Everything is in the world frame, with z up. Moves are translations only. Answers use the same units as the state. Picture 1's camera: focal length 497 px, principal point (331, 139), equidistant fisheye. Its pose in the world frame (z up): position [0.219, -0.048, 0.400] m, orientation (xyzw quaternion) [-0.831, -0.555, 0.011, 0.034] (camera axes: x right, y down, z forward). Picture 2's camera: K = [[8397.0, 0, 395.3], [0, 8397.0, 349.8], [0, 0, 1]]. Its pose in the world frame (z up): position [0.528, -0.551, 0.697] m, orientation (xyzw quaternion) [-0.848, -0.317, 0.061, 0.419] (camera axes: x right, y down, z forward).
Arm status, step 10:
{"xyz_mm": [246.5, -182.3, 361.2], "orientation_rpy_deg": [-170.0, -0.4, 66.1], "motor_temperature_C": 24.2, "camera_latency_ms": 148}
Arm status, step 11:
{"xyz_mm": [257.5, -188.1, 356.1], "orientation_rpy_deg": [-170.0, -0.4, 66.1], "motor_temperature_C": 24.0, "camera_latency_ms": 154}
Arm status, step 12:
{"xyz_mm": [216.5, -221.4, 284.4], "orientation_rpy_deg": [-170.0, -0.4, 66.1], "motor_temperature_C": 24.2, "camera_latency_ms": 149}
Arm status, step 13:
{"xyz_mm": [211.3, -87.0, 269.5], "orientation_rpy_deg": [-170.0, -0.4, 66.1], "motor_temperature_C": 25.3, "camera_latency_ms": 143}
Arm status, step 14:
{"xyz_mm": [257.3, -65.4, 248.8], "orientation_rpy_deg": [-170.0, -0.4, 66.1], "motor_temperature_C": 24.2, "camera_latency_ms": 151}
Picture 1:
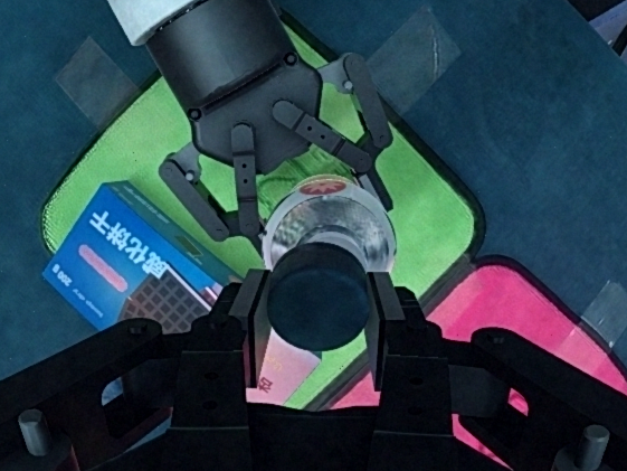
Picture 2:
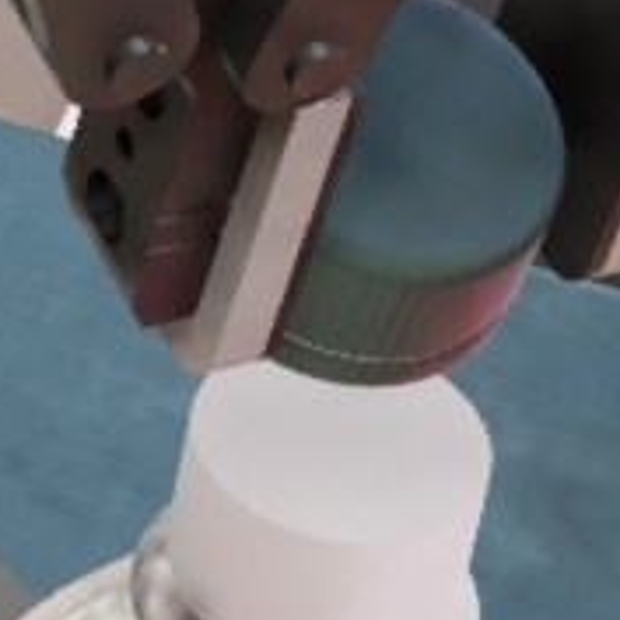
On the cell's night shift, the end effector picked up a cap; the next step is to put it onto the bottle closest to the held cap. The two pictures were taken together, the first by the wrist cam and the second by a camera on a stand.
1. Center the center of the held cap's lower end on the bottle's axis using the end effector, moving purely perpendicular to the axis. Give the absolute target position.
[259.6, -61.5, 248.8]

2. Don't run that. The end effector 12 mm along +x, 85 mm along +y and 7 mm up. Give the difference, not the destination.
[12.0, 85.0, 7.0]

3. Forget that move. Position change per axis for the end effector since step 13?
[46.0, 21.6, -20.7]

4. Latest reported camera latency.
151 ms

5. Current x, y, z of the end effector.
[257.3, -65.4, 248.8]
